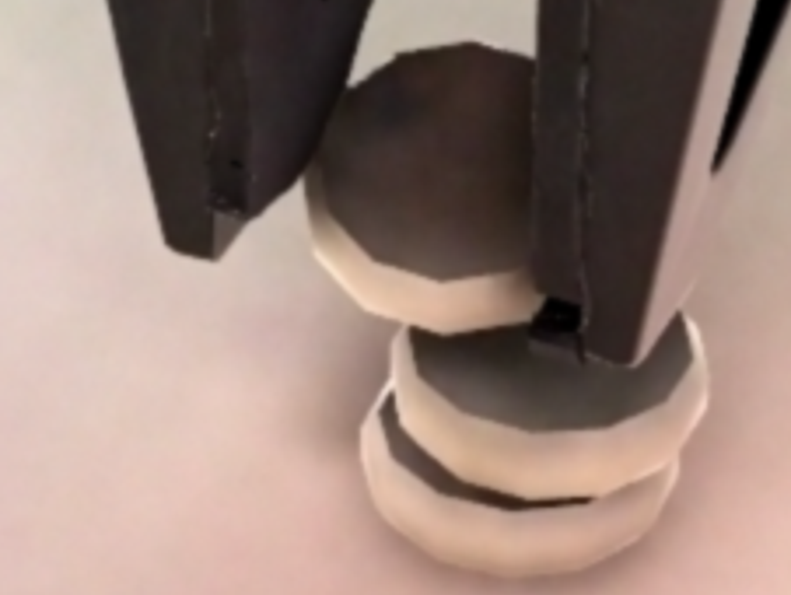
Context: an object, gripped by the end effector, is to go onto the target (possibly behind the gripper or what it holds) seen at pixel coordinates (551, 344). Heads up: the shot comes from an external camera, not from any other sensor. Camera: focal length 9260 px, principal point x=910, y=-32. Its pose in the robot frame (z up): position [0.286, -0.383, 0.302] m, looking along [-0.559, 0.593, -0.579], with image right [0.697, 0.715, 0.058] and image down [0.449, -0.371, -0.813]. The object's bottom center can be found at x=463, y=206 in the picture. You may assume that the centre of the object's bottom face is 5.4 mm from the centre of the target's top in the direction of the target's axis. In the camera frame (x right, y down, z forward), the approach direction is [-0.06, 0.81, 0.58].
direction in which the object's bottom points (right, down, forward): [0.02, 0.54, 0.84]
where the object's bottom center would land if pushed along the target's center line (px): x=460, y=289
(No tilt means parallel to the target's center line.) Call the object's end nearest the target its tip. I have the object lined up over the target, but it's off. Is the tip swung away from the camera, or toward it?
Away from the camera.
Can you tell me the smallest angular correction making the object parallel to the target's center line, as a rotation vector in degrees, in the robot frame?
[-18, -13, 0]
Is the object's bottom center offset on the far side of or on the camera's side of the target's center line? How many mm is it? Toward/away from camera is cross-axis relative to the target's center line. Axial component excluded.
4.3 mm to the far side
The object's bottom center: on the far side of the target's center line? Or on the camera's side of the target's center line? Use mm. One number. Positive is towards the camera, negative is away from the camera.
-4.3
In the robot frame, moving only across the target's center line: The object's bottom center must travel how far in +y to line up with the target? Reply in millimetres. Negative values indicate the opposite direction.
+0.5
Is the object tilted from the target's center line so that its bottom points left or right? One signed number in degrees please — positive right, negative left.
+4
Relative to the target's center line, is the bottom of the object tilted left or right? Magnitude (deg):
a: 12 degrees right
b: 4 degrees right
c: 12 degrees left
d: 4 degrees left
b
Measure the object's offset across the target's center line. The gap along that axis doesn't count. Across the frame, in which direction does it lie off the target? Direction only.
left
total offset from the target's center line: 6.4 mm
